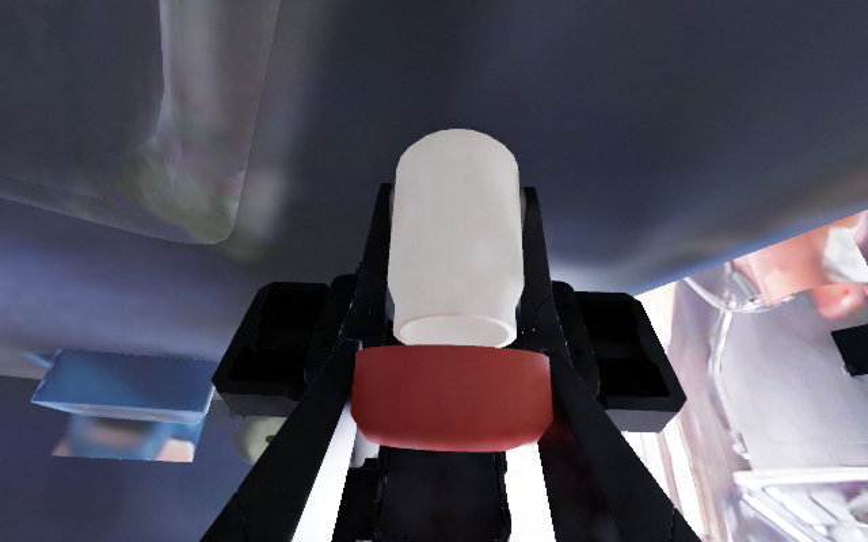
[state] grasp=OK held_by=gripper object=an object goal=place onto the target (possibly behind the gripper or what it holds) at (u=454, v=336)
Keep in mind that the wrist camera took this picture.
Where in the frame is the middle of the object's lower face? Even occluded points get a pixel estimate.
(450, 358)

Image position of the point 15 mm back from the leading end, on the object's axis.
(449, 430)

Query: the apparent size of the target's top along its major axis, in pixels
123 px

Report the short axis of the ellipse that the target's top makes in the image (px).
40 px

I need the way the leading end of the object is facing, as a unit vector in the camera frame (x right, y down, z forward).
[0.03, -0.94, 0.33]

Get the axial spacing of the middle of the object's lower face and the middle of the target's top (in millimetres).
11 mm

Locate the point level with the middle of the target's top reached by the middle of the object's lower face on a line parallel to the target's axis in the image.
(451, 312)

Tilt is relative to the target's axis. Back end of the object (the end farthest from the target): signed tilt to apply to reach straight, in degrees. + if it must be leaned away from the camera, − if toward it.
-9°

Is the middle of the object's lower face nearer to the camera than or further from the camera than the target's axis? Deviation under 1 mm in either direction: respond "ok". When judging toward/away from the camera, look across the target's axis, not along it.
Nearer

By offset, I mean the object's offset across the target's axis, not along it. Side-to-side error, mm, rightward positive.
-1 mm

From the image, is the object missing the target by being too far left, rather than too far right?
Yes
